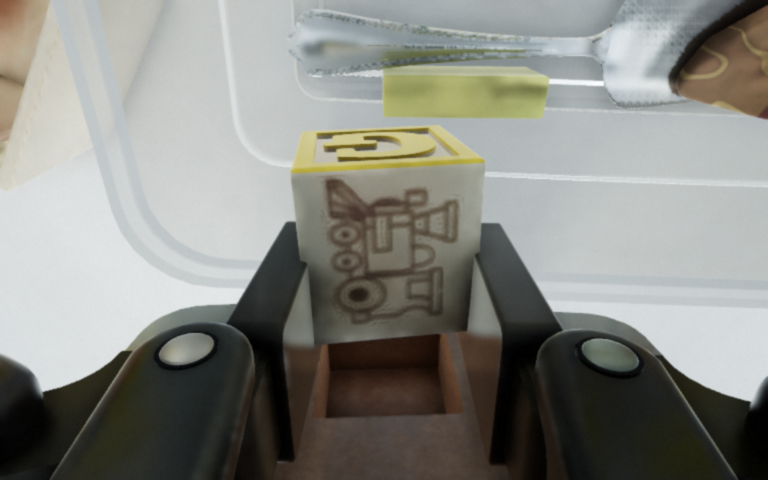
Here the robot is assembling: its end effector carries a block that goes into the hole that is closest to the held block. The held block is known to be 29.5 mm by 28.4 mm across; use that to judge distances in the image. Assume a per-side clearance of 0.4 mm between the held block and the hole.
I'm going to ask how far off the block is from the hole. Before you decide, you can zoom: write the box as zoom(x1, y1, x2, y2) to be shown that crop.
zoom(240, 30, 690, 480)
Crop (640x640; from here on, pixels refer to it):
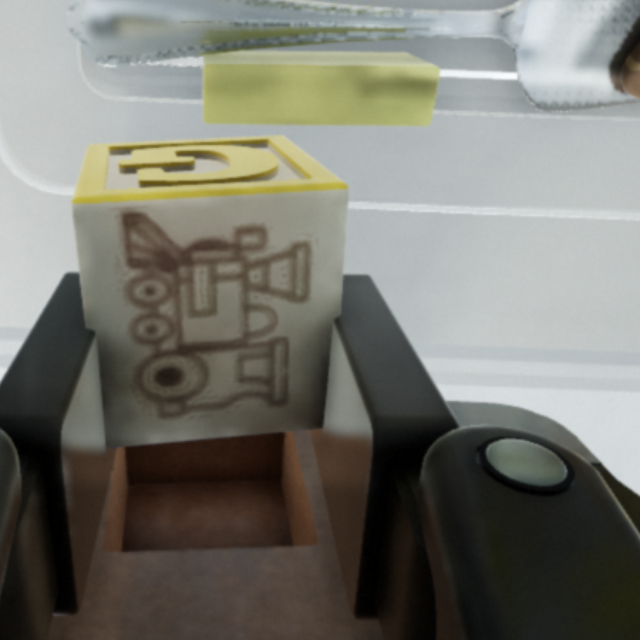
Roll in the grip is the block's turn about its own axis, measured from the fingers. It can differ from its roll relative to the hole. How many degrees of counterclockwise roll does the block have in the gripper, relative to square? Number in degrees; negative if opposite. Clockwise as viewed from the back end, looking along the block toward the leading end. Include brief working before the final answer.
Across its leading end, its midline runs from [103, 385] to [303, 368]
Square in the fingers, that would run from [104, 378] to [305, 375]
So it's rolled about 7° counterclockwise
Final answer: +7
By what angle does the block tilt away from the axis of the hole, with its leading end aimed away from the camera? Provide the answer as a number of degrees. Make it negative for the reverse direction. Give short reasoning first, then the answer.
If it were straight, the block would be seen about 54° from end-on
It's seen about 58° from end-on
Its back end leans 58 - 54 = 4° away from the camera, so its leading end points towards the camera
Final answer: -4
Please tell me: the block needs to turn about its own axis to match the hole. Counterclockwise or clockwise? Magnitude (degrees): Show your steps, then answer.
Across its leading end, its midline runs from [103, 385] to [303, 368]
Matched to the hole, that would run from [103, 380] to [305, 372]
So it's rolled about 5° counterclockwise
Final answer: clockwise, 5 degrees
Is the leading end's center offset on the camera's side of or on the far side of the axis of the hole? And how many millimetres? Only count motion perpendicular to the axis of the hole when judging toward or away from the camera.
camera's side, 0.5 mm
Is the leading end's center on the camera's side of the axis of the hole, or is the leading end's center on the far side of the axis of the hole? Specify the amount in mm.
camera's side, 0.5 mm
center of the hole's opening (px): [207, 467]
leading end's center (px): [204, 376]
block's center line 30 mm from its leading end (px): [198, 164]
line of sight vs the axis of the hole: 46 degrees
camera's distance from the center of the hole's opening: 10.1 cm
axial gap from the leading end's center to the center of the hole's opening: 17.8 mm
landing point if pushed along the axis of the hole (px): [205, 470]
